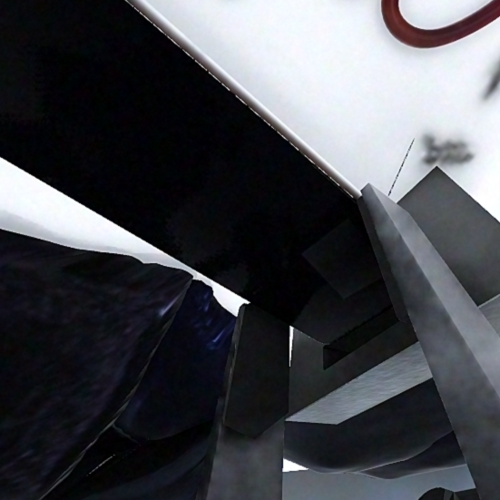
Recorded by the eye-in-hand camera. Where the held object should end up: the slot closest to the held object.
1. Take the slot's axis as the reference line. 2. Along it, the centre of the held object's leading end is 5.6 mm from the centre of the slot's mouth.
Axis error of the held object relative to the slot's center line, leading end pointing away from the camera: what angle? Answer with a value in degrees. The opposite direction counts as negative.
-6
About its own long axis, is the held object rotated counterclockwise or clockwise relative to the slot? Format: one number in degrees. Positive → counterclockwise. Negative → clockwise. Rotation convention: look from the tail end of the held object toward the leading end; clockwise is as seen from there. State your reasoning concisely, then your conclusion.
Across its leading end, its midline runs from (332, 335) to (434, 270)
Matched to the slot, that would run from (332, 337) to (433, 268)
So it's rolled about 2° clockwise
Final answer: -2
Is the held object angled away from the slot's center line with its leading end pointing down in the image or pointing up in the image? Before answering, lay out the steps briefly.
Leading end at (377, 306)
50 mm back along its center line: (294, 248)
If it were straight, that would be at (287, 268)
The difference has a component of 23.2 px up in the image
At about 2.58 px/mm, that's 23.2 / 2.58 = 9.0 mm
Its tail end leans asin(9.0 / 50) = 10° that way, so its leading end points down in the image
Final answer: Down
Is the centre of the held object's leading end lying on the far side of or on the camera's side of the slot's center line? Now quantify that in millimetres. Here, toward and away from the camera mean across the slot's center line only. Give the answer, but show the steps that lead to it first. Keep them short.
Leading end at (377, 306), slot at (367, 327)
Gap along the axis ≈ 5.6 mm
Pushed straight in, it lands at (385, 310)
Its miss has a component of 13.0 px towards the camera
Scale that way ≈ 1.43 px/mm
Offset = 13.0 / 1.43 = 9.1 mm
Final answer: Camera's side, 9.1 mm
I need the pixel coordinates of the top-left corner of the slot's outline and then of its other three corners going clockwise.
(322, 346), (417, 277), (428, 301), (323, 371)
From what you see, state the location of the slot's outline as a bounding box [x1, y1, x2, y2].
[322, 277, 428, 371]
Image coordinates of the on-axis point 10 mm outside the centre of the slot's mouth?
(352, 322)
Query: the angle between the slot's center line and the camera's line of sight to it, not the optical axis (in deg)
47°
